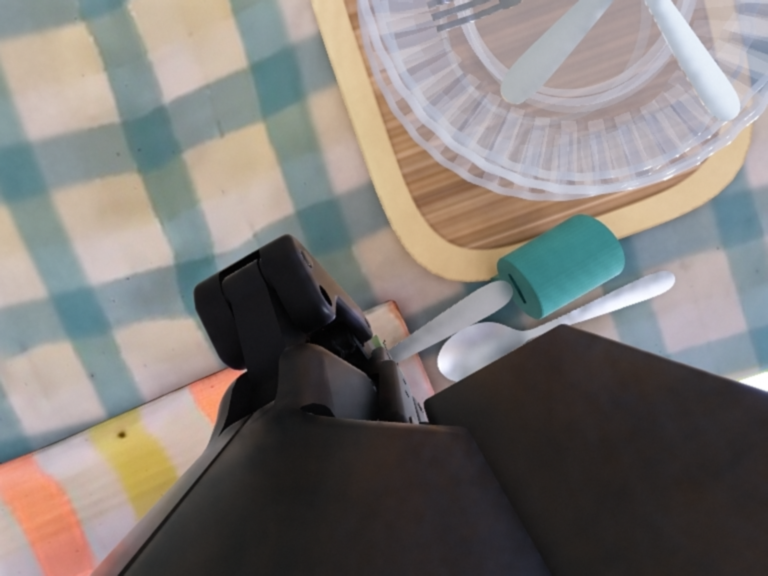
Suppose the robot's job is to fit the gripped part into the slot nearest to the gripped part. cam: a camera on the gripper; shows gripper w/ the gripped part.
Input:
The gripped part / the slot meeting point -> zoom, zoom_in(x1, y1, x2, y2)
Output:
zoom_in(430, 220, 560, 350)
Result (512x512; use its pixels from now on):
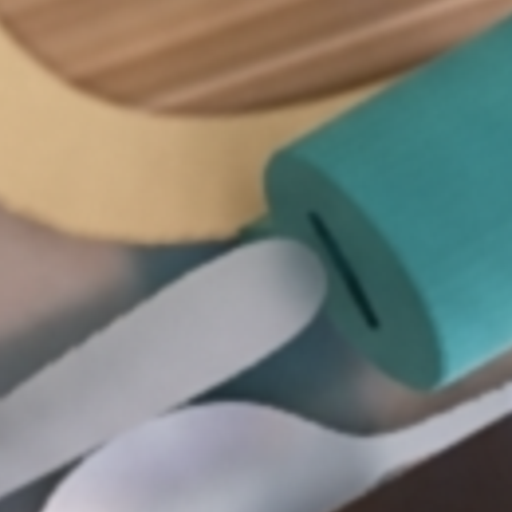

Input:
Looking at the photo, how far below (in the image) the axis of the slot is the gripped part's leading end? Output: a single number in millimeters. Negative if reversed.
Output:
-3

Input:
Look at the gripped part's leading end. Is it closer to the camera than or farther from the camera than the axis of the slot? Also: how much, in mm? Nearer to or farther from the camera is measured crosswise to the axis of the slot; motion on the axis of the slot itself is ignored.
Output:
Closer, 2 mm

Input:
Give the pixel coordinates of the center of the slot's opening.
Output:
[346, 272]

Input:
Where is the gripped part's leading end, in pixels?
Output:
[319, 262]

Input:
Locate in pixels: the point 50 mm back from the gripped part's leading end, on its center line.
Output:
[6, 442]

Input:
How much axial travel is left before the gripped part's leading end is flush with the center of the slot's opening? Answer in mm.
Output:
3 mm

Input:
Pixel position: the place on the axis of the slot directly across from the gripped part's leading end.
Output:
[329, 282]

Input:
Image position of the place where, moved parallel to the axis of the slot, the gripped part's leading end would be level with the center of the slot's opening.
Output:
[337, 252]
